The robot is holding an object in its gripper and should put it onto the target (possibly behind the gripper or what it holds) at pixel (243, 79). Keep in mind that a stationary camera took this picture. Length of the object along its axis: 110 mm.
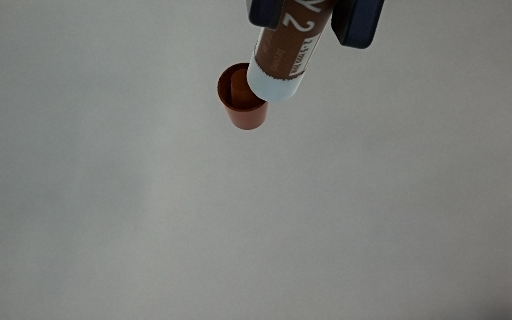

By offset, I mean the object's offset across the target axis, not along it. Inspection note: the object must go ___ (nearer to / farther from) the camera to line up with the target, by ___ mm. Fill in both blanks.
Farther from, 2 mm
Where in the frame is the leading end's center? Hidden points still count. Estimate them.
(272, 79)
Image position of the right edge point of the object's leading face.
(298, 79)
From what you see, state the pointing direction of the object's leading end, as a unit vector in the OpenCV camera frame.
[-0.16, 0.34, 0.93]
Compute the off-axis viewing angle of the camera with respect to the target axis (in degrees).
26.1
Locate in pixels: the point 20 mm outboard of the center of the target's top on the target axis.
(239, 51)
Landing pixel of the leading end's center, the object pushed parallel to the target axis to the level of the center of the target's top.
(272, 82)
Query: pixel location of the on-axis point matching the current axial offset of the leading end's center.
(242, 76)
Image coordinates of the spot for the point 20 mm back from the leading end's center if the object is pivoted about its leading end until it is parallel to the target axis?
(271, 50)
